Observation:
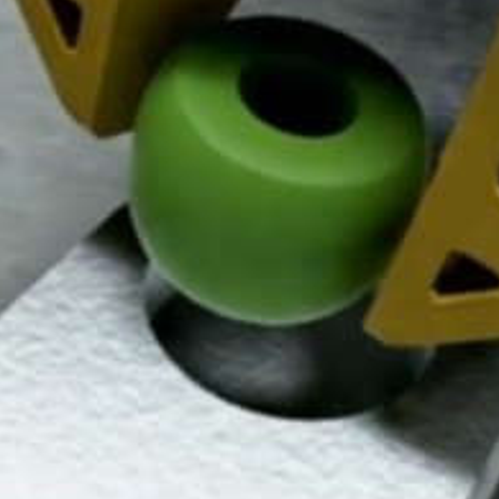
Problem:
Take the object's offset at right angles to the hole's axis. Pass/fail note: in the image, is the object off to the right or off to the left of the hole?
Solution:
Off to the left

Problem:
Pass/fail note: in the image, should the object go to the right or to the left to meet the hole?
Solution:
To the right

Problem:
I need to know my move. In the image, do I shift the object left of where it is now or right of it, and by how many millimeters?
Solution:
Right of it, 5.0 mm

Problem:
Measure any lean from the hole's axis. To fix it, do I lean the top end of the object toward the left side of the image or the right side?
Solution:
Left side

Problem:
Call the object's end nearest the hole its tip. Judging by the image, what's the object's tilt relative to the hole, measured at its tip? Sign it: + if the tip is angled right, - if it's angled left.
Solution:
-7°

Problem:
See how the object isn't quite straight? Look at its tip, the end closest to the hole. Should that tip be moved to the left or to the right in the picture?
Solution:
Right

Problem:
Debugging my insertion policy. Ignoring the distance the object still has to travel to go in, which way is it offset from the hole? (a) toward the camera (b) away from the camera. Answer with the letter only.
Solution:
b

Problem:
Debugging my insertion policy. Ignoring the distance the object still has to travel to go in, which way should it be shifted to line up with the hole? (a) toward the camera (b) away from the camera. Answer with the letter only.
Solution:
a

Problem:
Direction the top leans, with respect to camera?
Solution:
Toward the camera.
